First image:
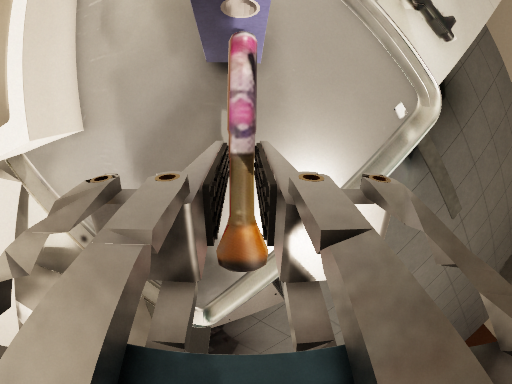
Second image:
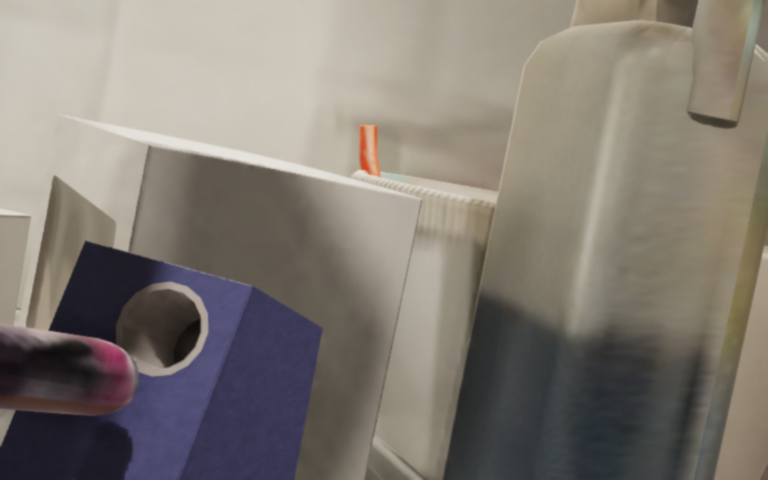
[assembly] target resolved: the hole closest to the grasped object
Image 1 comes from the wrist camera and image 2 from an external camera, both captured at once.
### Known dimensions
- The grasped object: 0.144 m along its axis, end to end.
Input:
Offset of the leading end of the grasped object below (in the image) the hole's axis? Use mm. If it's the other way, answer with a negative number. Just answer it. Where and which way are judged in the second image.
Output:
12.5
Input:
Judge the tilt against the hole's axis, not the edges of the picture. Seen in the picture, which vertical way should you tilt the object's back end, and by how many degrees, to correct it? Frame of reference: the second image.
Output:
Up, 10°
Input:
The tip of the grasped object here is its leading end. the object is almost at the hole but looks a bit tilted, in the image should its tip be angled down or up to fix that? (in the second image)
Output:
its tip should be angled down.
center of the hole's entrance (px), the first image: [240, 7]
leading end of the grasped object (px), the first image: [243, 35]
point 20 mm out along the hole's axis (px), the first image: [238, 33]
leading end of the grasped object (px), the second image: [111, 378]
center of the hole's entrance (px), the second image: [161, 328]
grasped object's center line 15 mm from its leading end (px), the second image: [58, 372]
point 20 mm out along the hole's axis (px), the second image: [100, 297]
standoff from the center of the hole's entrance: 11.4 mm
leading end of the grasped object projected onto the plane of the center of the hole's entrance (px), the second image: [146, 393]
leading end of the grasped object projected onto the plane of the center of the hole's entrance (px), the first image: [244, 21]
